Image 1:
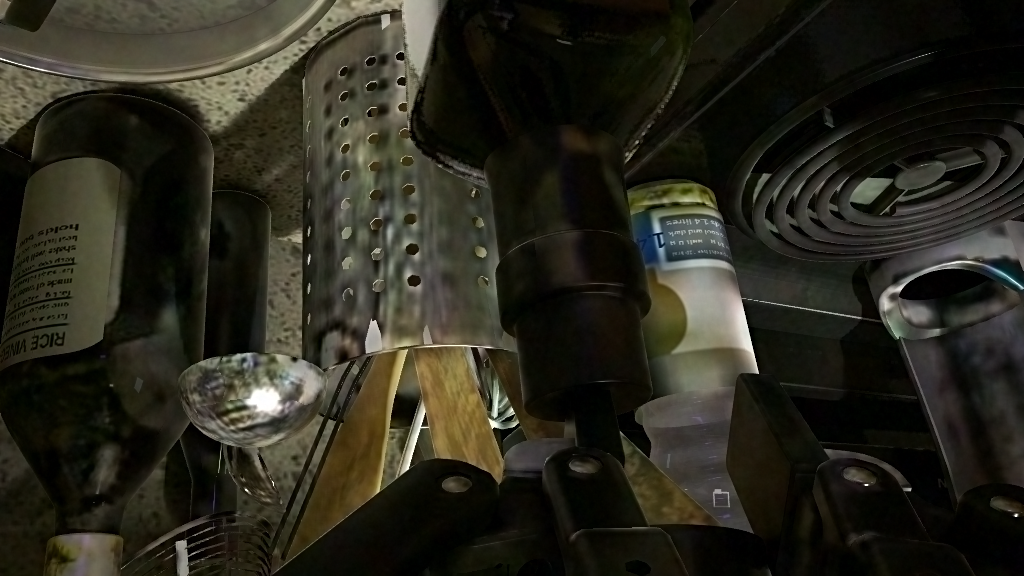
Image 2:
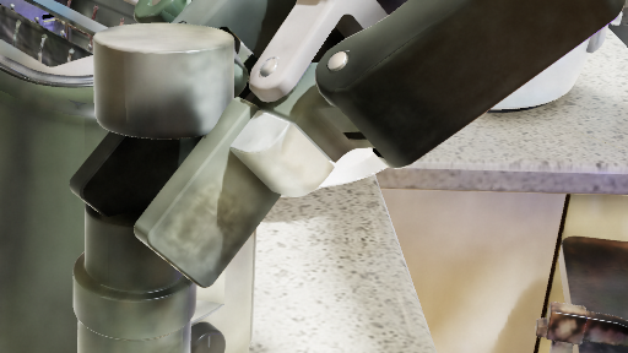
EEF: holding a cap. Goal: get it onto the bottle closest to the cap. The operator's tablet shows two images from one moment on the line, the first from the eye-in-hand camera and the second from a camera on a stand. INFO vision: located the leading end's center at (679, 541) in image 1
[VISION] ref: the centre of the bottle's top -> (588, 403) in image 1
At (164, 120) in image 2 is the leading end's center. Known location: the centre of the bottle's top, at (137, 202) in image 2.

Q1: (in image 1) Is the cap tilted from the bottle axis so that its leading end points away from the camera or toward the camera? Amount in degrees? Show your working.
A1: If it were straight, the cap would be seen about 83° from end-on
It's seen about 79° from end-on
Its tail end leans 83 - 79 = 4° toward the camera, so its leading end points away from the camera
Answer: 4° away
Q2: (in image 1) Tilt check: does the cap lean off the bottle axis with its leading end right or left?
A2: Right
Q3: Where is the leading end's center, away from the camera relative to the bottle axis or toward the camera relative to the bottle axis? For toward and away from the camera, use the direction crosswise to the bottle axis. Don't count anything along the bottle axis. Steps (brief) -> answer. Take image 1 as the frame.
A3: Image 1: leading end at (679, 541), bottle at (588, 403)
Image 2: leading end at (164, 120), bottle at (137, 202)
Let g be the gap along the axis, d the offset away from image 1's camera, and s the offset to the right in image 1
s ≈ 12.3 mm
In image 1 it looks 26.0 mm out along the axis: 0.96 g + 0.29 d - 0.01 s = 26.0
In image 2 it looks 5.5 mm across the axis (right is positive): -0.79 d + 0.61 s = 5.5
Solving: g = 26.4 mm, d = 2.5 mm
Answer: Away
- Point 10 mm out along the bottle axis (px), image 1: (596, 455)
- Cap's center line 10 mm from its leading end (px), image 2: (164, 76)
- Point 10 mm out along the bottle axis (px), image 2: (138, 164)
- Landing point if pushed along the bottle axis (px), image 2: (161, 226)
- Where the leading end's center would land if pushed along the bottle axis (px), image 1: (653, 398)
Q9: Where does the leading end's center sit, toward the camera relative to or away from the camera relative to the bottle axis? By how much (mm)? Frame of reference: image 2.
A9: 11.2 mm toward
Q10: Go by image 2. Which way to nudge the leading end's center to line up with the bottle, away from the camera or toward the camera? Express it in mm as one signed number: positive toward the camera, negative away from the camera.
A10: -11.2
